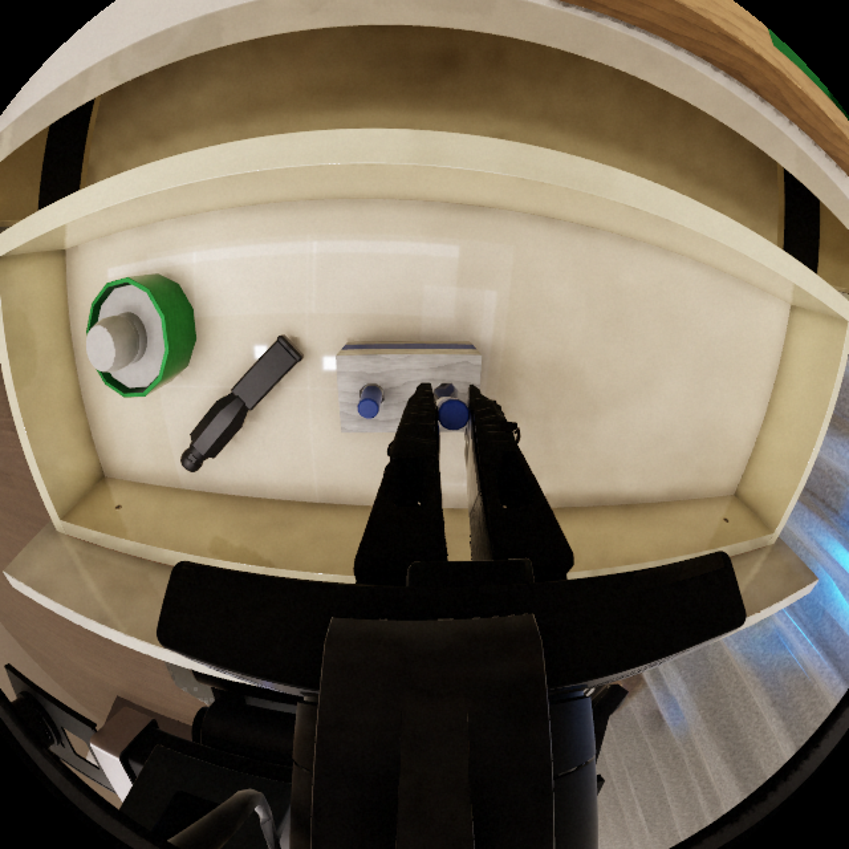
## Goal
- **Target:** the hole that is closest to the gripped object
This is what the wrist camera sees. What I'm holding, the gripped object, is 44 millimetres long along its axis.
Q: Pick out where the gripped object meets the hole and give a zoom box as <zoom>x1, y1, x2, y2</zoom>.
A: <zoom>360, 350, 500, 490</zoom>
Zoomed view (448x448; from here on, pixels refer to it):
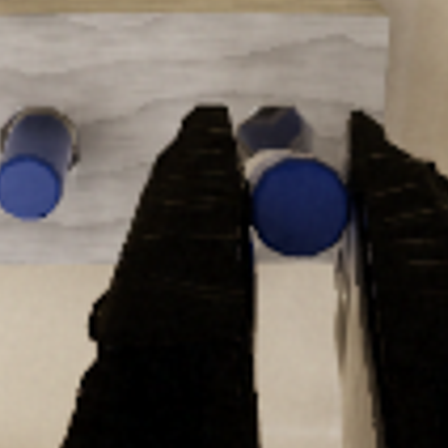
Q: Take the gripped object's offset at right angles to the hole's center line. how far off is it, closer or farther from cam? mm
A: closer, 1.0 mm
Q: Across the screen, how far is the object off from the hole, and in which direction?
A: 1.7 mm to the left
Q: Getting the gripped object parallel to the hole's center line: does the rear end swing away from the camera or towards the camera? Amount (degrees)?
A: 19° away
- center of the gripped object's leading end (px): (273, 186)
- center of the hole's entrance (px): (275, 143)
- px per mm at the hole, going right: 7.3
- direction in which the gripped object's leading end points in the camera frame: [0.00, -0.09, 1.00]
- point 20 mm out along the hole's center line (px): (291, 198)
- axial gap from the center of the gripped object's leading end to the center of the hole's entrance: 17.1 mm
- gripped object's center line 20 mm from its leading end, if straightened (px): (291, 254)
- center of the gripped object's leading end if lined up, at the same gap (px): (288, 189)
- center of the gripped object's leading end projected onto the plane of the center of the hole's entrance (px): (261, 140)
